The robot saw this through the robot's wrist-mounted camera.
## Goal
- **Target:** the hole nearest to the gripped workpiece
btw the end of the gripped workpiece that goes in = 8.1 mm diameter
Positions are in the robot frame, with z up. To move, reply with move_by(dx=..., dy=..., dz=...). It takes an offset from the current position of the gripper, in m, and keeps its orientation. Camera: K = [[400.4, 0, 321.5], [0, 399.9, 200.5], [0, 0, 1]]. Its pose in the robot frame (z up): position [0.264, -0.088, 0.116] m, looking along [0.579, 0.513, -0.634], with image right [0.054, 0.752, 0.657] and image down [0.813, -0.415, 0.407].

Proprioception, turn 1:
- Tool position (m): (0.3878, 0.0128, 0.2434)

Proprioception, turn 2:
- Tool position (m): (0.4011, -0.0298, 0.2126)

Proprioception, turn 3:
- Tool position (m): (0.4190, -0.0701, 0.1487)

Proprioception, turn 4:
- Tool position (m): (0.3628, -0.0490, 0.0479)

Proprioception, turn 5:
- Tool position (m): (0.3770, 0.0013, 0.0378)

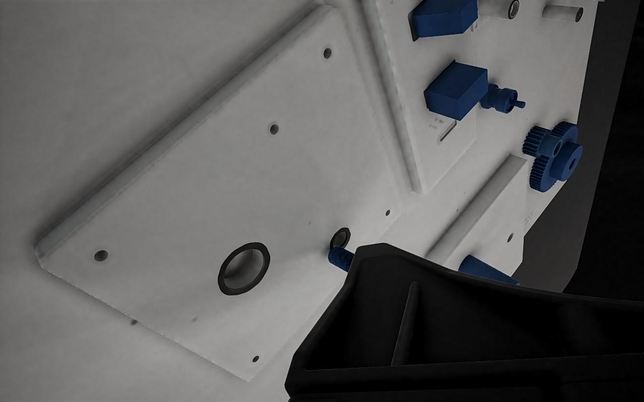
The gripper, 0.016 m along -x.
move_by(dx=-0.0160, dy=0.0000, dz=0.0000)
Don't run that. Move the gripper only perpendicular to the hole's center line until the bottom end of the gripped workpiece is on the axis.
move_by(dx=-0.0021, dy=0.0064, dz=0.0000)
